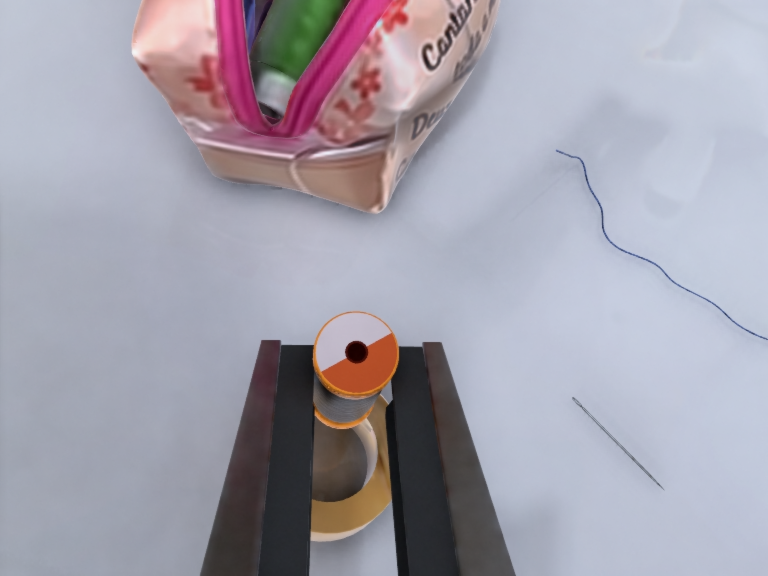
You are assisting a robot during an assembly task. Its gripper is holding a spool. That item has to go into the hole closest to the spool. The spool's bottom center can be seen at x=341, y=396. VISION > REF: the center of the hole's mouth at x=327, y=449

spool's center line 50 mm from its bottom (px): x=354, y=360
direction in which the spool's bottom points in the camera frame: [-0.10, 0.28, 0.96]
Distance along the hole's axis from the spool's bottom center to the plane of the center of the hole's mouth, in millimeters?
Can't tell exactly when looking along the axis: about 0 to 16 mm. A look from the side would settle it.
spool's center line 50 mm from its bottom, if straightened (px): x=367, y=338
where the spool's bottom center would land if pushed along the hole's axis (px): x=337, y=405
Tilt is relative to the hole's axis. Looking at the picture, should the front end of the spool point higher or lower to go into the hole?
lower
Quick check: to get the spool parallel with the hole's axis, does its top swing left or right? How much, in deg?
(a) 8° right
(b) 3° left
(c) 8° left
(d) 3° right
d
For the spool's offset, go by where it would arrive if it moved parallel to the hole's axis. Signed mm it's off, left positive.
-2.6 mm
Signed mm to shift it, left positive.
2.6 mm
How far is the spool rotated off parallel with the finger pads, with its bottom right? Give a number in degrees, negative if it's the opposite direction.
-2
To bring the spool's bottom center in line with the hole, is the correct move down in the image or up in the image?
down
